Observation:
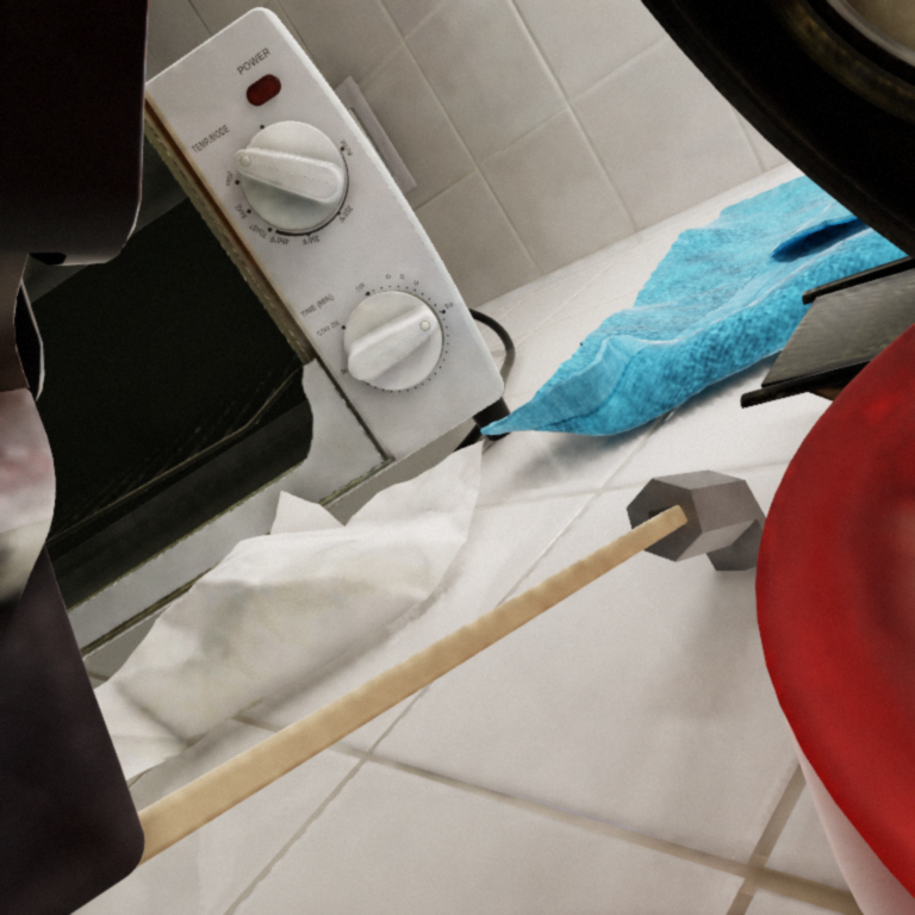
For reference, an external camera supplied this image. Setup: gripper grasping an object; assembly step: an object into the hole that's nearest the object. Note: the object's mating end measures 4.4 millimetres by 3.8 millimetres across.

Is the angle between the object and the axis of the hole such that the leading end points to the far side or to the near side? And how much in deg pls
0°

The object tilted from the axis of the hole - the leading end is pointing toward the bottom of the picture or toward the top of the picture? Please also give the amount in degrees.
Up, 9°

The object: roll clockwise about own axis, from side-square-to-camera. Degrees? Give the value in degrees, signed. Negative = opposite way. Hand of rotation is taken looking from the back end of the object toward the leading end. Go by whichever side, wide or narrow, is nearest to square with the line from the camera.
5

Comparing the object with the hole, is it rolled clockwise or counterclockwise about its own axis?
Counterclockwise

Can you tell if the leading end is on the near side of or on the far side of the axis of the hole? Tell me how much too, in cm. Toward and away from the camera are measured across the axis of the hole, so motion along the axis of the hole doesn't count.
Near side, 0.31 cm

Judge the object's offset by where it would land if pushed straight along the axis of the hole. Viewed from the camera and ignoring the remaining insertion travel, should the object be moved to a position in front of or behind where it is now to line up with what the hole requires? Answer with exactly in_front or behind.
behind
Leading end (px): [674, 517]
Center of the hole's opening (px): [663, 519]
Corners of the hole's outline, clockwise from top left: [647, 510], [672, 504], [679, 529], [654, 535]
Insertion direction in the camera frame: [0.66, -0.05, 0.75]
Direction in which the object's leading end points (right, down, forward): [0.61, -0.19, 0.77]
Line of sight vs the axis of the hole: 28°
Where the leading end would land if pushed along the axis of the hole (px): [677, 516]
